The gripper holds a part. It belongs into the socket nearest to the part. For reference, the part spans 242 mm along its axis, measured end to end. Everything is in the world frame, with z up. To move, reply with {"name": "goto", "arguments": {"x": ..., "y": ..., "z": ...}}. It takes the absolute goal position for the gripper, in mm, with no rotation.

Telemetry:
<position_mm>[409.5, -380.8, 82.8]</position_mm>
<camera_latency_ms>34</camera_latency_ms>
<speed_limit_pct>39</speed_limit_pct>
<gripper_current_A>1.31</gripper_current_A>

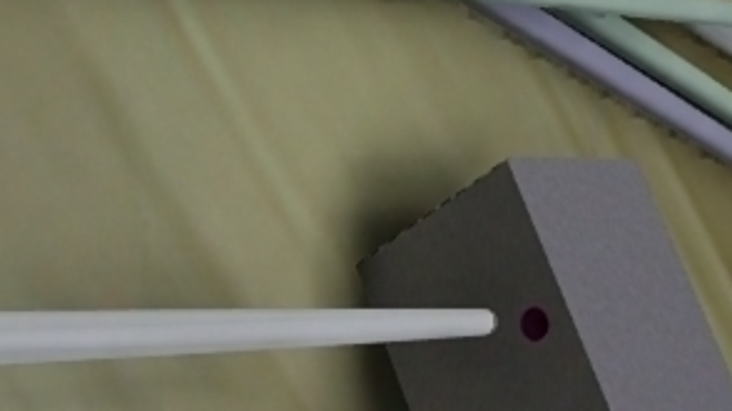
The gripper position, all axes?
[409.5, -380.8, 82.8]
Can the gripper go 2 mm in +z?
{"name": "goto", "arguments": {"x": 409.5, "y": -380.8, "z": 84.8}}
